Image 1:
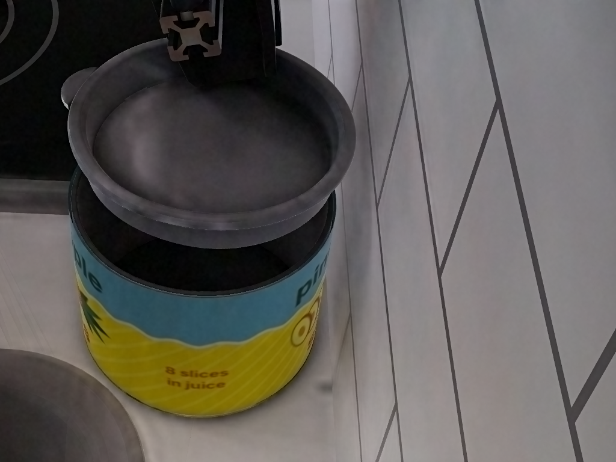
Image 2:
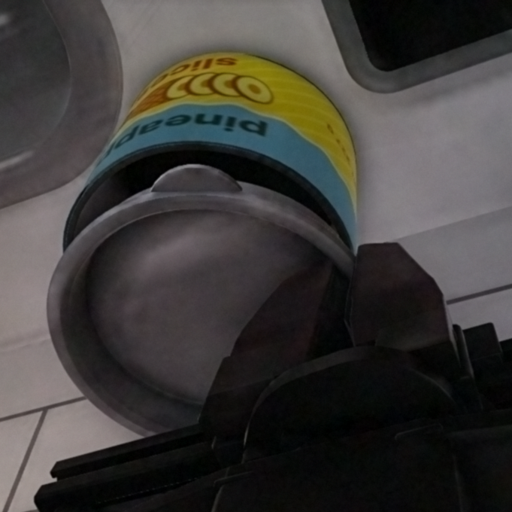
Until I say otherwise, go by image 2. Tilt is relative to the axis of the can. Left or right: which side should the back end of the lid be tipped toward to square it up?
Left
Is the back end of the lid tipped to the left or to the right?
right
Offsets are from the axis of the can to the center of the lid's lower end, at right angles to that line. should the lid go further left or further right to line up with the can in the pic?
further left
